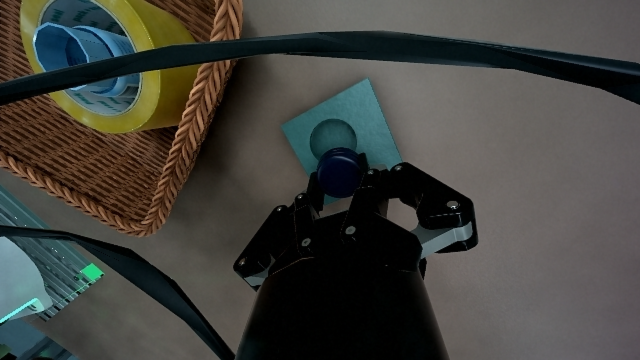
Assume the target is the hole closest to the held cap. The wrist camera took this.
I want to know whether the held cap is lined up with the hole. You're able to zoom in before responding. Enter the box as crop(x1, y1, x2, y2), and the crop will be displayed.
crop(270, 120, 410, 260)
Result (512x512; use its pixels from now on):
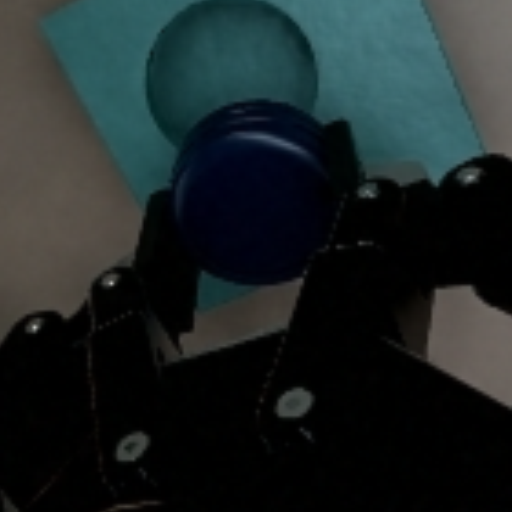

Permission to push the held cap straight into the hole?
No. Swing the held cap's back end 11° up in the image, pivoting on its leading end. Shift the held cap 8 mm left and 23 mm up in the image. Then slide it straight in.

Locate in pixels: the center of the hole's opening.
(230, 84)

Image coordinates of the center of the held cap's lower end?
(257, 177)

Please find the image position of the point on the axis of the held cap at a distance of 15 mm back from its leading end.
(257, 206)

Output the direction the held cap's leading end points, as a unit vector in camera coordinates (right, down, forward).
[0.08, -0.53, 0.85]

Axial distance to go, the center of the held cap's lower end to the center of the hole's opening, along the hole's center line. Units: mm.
Can't tell exactly from nearly end-on: roughly 0 to 21 mm. A side view would help.

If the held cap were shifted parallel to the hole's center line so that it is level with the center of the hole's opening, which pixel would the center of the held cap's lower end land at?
(258, 166)

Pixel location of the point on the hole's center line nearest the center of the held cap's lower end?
(228, 92)
